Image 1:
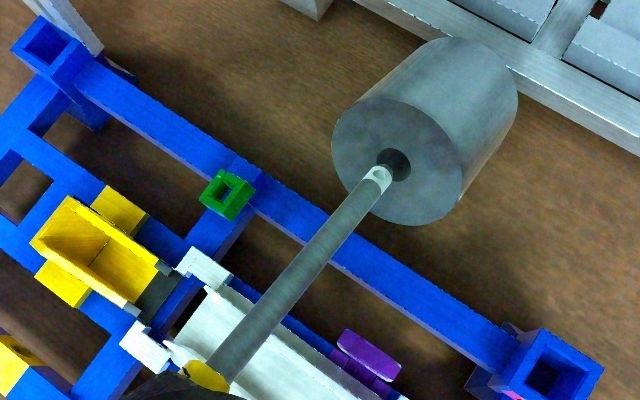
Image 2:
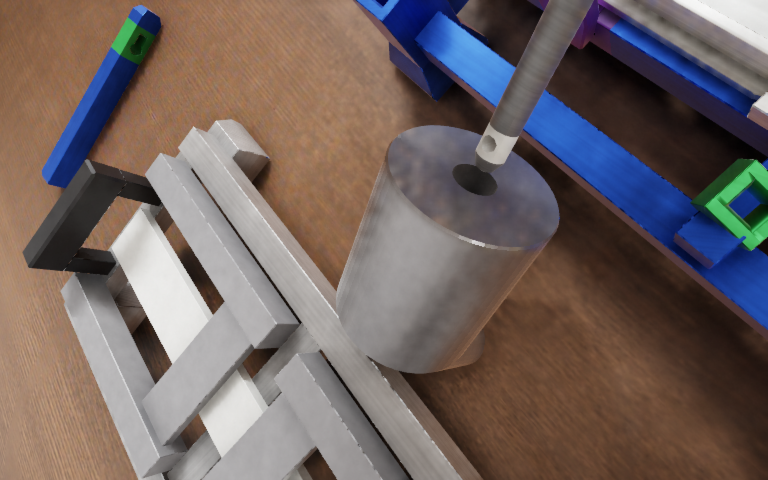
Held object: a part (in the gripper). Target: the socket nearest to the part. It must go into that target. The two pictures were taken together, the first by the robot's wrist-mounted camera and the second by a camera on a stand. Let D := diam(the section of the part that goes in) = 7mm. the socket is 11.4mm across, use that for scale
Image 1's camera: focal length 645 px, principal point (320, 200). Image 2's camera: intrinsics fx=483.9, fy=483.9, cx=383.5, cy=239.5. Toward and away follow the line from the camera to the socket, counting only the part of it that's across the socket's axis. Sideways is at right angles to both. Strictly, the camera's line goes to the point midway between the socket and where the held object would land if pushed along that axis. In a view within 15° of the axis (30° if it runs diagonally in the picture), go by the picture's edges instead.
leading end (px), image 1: (385, 170)
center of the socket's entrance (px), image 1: (393, 165)
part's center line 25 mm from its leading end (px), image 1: (346, 217)
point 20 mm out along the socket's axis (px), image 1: (362, 198)
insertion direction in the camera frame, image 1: [0.51, -0.51, 0.70]
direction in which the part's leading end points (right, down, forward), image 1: [0.49, -0.54, 0.68]
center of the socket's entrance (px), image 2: (475, 179)
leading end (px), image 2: (484, 167)
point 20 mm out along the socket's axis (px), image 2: (515, 105)
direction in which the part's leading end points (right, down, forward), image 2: [-0.29, 0.71, 0.65]
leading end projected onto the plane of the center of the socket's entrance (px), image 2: (476, 181)
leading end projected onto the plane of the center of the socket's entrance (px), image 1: (391, 163)
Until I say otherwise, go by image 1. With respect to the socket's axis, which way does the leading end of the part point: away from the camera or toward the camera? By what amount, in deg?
1.1 degrees toward
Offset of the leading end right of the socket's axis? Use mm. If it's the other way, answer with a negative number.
-0.6
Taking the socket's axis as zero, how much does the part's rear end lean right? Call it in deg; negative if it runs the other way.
+2.1
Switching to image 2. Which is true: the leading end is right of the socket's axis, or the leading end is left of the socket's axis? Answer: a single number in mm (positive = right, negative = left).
+0.5
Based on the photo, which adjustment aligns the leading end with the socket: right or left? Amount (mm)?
0.5 mm left
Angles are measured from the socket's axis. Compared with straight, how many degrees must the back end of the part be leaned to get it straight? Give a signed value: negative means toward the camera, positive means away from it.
-2.3°
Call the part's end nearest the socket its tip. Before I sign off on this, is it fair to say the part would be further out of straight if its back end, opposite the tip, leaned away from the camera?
Yes
